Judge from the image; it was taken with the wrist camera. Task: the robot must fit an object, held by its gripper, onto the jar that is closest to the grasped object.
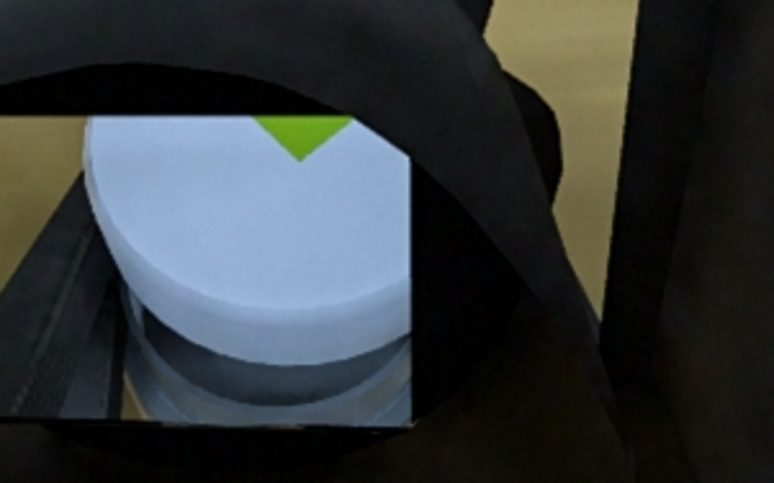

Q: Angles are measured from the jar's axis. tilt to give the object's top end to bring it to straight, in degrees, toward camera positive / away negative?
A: -2°

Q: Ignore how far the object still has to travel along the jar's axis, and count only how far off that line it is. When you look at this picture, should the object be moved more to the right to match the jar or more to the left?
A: left

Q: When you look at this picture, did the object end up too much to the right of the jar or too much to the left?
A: right

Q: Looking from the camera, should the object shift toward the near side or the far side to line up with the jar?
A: Near side
